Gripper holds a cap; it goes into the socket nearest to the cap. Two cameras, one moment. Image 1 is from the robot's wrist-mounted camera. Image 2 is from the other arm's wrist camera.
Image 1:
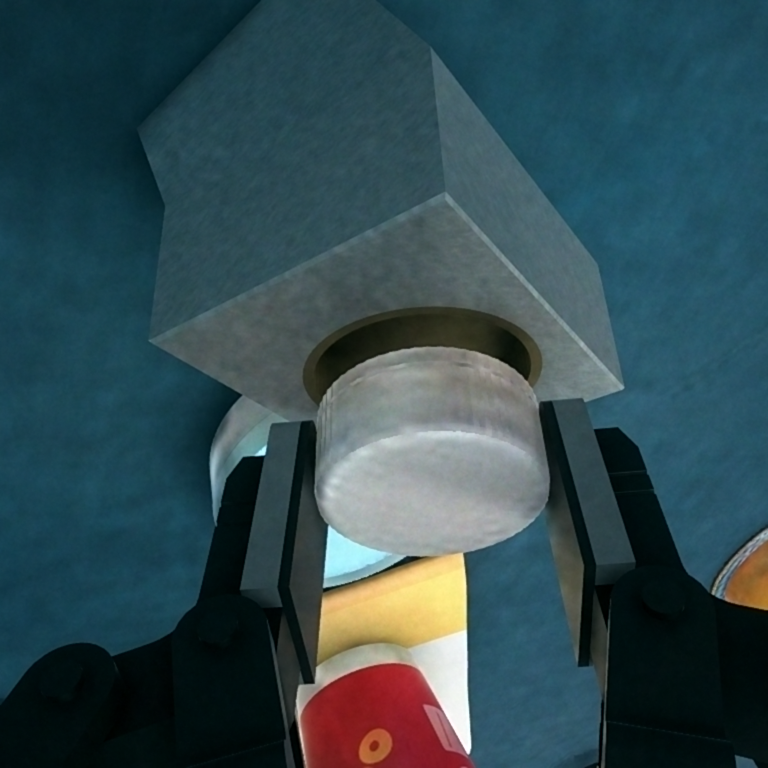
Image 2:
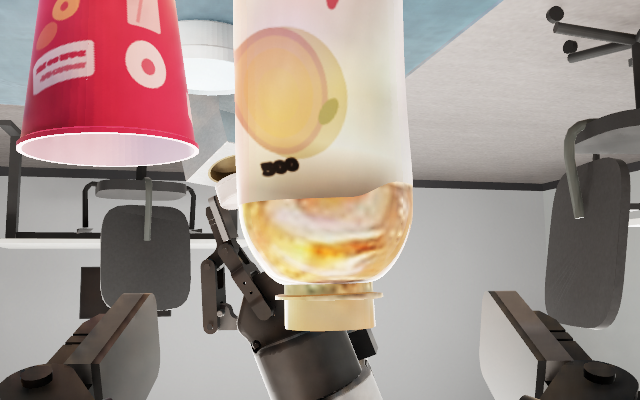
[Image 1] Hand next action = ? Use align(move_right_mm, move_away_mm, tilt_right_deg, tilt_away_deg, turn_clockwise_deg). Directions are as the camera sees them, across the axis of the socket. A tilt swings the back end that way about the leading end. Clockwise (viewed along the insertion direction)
align(-0.3, 2.3, 0, 9, 0)
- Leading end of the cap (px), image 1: (427, 420)
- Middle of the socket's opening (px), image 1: (422, 377)
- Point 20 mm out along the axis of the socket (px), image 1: (429, 476)
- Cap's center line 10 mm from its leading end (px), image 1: (430, 467)
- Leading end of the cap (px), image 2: (238, 181)
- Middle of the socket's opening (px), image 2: (234, 169)
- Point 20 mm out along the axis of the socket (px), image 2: (240, 190)
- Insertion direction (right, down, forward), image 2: [-0.28, -0.85, 0.44]
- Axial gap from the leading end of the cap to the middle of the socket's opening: 10.2 mm
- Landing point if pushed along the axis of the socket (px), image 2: (235, 170)
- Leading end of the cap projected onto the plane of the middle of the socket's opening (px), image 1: (423, 370)
